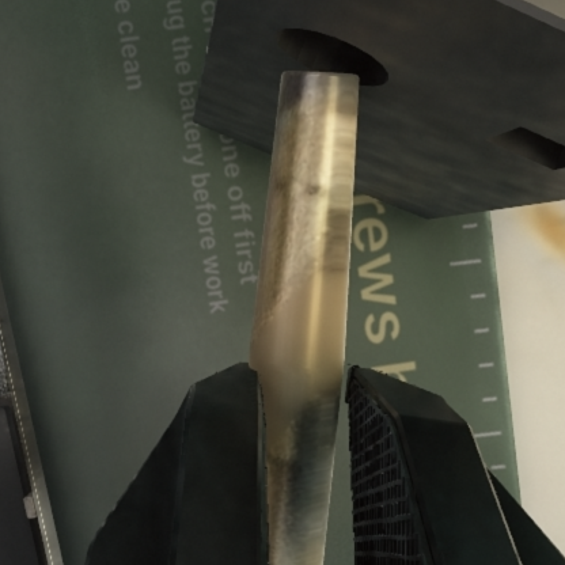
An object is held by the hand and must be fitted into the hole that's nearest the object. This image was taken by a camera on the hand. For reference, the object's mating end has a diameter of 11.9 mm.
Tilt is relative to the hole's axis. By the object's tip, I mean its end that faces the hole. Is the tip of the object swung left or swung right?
It's swung left.
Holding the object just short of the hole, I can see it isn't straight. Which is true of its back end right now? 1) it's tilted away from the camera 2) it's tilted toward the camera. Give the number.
1
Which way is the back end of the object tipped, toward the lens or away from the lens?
Away from the lens
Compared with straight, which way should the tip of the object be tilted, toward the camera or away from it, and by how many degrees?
Away from the camera, 15°
